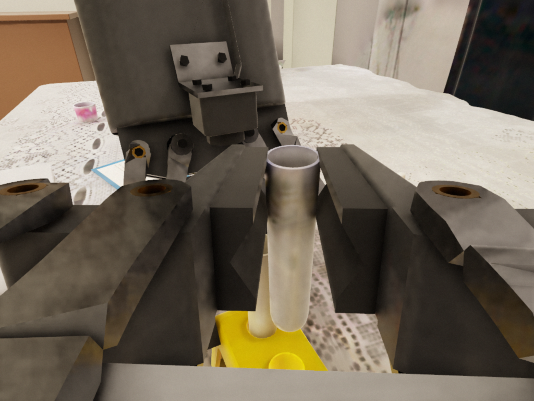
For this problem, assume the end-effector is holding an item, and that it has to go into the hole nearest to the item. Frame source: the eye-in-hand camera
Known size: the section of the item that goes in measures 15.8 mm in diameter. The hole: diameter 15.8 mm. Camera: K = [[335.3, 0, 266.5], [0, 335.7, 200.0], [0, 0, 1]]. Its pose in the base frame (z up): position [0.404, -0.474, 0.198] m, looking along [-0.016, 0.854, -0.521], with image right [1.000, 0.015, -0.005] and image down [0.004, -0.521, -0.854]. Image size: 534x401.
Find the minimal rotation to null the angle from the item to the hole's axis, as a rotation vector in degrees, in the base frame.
[-1, 1, 0]

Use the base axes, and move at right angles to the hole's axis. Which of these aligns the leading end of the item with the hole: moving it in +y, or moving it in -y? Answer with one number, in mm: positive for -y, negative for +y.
2.3

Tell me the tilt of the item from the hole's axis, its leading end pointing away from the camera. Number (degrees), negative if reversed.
1

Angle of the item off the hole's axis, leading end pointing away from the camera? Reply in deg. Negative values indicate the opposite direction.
1

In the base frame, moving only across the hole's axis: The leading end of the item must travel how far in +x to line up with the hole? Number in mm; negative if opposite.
-0.3

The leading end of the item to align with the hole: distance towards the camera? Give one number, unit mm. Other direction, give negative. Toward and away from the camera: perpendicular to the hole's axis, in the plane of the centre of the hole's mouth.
2.3

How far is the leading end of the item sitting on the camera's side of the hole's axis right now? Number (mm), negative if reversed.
-2.3

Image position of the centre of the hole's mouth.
(286, 368)

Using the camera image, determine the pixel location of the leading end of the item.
(289, 320)

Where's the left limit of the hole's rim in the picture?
(269, 367)

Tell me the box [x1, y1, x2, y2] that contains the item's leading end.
[273, 308, 304, 334]

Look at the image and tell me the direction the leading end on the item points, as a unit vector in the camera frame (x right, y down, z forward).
[0.02, 0.84, 0.54]

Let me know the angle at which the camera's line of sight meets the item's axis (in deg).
38

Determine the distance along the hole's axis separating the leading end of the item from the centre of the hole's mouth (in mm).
30.5

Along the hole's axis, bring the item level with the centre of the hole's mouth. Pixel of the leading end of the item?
(287, 364)
